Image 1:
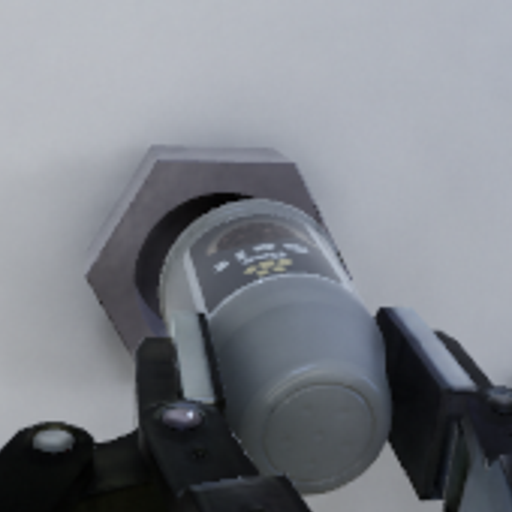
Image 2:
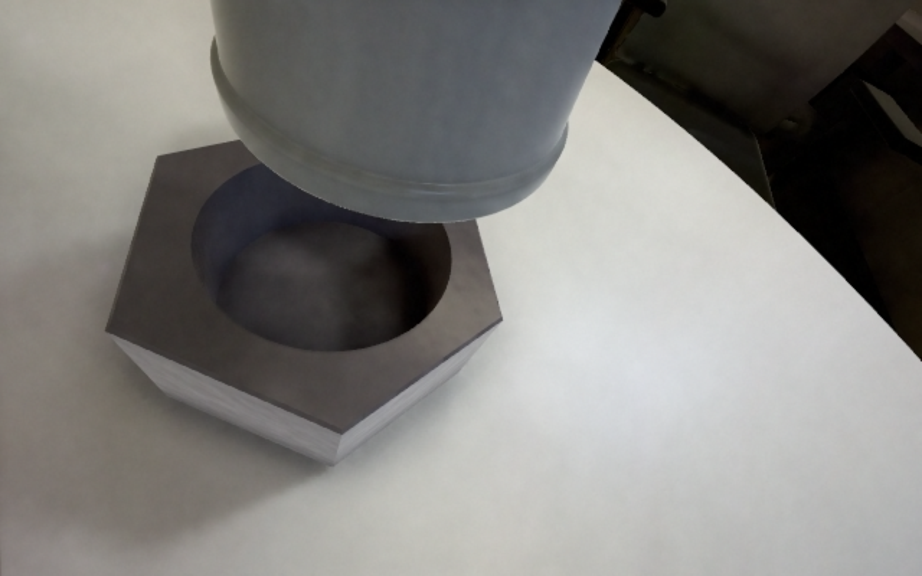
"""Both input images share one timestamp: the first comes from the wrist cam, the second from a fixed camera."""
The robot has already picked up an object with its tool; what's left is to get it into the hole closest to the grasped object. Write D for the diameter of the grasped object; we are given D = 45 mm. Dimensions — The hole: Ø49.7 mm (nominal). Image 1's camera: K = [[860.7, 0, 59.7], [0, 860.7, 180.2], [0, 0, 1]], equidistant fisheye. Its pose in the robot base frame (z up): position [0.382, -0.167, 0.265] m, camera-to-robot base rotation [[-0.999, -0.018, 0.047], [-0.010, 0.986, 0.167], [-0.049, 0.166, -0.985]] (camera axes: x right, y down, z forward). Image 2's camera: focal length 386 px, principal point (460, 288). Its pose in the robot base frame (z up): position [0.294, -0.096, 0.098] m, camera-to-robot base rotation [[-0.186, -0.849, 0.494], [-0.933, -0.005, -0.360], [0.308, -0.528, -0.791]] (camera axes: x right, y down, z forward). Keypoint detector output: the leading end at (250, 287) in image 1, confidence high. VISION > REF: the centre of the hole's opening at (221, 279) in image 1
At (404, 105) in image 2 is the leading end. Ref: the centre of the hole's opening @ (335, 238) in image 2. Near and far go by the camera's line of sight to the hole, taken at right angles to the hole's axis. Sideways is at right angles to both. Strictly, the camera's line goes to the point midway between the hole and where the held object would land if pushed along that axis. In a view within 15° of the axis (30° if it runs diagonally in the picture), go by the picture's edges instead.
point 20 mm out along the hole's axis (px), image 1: (231, 300)
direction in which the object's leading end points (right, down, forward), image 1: [0.04, -0.23, 0.97]
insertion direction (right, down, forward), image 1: [0.05, -0.17, 0.98]
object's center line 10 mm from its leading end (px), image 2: (415, 29)
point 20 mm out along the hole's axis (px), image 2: (341, 162)
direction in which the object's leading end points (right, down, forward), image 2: [-0.24, 0.52, 0.82]
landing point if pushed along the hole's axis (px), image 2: (373, 249)
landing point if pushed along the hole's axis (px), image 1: (231, 253)
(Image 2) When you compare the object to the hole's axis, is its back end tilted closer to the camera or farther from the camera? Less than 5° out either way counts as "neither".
neither
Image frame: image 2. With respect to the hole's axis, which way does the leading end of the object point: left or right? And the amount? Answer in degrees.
right, 4°
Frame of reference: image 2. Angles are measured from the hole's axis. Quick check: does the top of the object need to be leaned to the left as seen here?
No.
